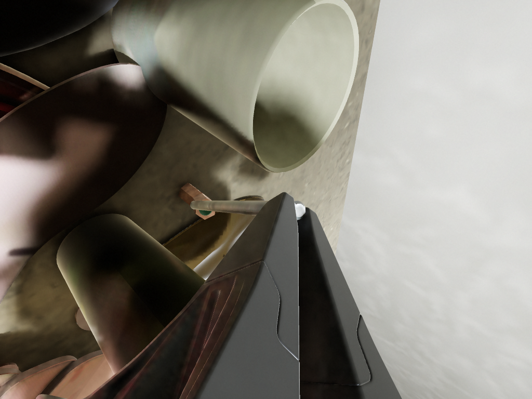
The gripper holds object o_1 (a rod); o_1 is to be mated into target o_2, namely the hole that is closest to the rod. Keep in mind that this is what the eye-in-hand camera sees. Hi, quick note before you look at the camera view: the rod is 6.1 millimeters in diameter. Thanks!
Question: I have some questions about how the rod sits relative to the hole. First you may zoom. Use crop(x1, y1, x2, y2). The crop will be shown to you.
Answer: crop(150, 160, 250, 260)
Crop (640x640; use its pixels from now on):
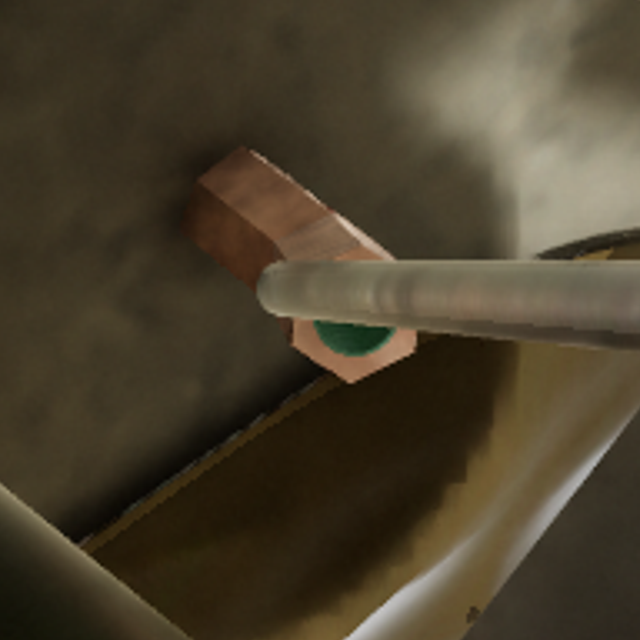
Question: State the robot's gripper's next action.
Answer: Swing the rod's rear end 9 deg left and 7 deg down in the image, pivoting on its leading end. Shift the rod 8.4 mm right and 3.7 mm down in the image. Then slide it straight in.
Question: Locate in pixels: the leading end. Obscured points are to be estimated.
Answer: (281, 288)
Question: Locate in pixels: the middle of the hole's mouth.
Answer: (356, 314)
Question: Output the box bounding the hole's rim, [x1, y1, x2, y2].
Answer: [317, 276, 395, 352]
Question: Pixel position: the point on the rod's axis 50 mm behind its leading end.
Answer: (418, 295)
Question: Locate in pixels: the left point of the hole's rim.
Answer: (316, 316)
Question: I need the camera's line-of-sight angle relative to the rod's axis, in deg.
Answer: 14 deg
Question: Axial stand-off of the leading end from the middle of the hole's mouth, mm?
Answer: Can't tell exactly when looking along the axis: about 0 to 8 mm. A side view would help.
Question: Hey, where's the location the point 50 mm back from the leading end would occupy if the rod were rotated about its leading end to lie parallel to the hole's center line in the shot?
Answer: (328, 367)
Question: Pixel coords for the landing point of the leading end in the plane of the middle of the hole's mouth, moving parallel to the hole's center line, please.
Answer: (280, 286)
